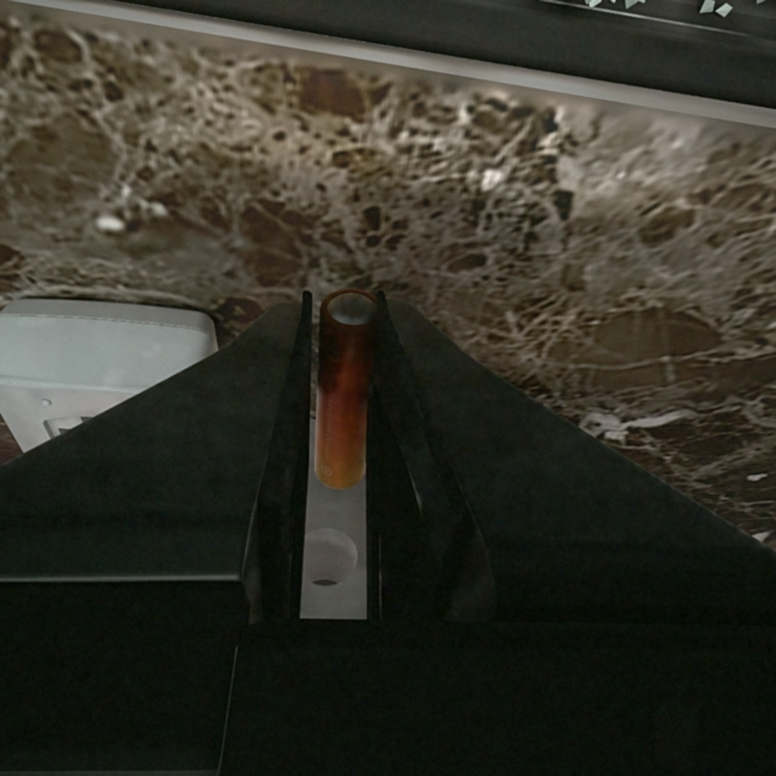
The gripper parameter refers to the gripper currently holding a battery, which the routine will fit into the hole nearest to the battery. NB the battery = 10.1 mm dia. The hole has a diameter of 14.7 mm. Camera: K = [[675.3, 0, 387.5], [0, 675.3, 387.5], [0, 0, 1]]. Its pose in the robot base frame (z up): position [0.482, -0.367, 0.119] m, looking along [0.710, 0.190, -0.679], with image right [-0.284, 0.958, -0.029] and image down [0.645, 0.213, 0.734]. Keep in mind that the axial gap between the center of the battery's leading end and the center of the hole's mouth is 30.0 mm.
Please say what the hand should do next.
Move the battery 2.0 mm left and 2.3 mm to the near side. Then push it straight in.

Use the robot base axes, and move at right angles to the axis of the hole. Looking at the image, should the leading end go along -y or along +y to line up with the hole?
-y

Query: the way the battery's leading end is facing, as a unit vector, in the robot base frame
[0.98, 0.19, 0.00]

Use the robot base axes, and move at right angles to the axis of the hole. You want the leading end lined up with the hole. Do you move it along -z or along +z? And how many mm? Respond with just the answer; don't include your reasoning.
+z, 2.4 mm

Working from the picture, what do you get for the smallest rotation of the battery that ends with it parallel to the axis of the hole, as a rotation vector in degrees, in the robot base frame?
[0, 0, 1]
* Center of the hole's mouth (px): [325, 556]
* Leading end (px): [339, 472]
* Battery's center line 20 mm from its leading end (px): [344, 407]
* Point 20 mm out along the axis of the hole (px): [327, 509]
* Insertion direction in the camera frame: [-0.09, 0.67, 0.73]
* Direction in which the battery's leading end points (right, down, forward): [-0.10, 0.68, 0.73]
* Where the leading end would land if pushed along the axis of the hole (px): [334, 547]
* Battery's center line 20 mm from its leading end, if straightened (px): [343, 407]
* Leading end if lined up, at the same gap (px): [328, 481]
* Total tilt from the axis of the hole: 0.6°
